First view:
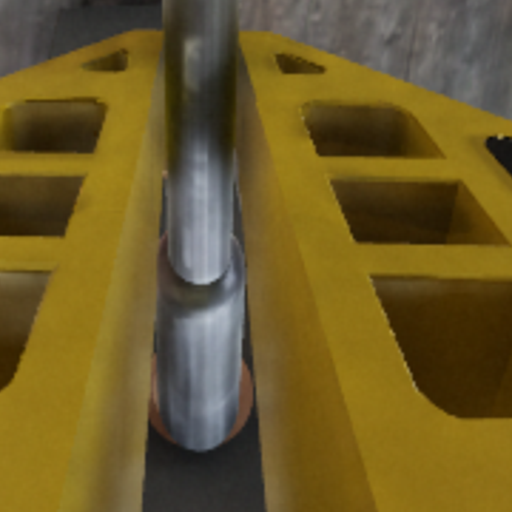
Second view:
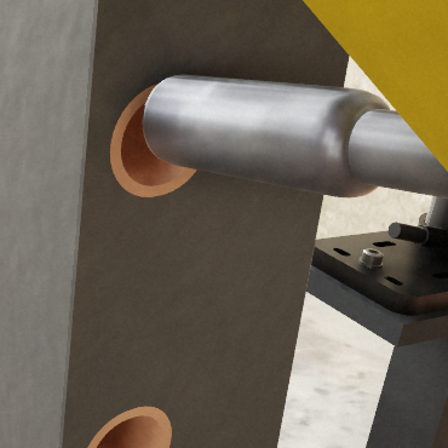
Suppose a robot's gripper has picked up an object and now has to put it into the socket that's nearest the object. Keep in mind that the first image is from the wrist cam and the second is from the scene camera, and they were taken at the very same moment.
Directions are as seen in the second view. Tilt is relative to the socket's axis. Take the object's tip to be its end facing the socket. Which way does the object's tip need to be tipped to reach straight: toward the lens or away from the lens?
Toward the lens, by 4°.
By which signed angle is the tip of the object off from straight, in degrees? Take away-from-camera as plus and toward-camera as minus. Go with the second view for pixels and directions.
+4°
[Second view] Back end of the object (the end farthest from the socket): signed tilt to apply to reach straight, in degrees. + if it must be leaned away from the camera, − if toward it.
4°
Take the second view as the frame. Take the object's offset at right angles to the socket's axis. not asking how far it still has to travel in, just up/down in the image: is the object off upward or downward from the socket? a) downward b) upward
b
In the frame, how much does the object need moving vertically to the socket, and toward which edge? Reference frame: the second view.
3.7 mm, toward the bottom edge
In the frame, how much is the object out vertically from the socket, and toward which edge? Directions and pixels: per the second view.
3.7 mm, toward the top edge
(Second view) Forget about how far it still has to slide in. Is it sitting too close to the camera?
Yes
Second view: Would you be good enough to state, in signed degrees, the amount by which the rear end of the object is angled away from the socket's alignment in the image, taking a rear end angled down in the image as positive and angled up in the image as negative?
-12°
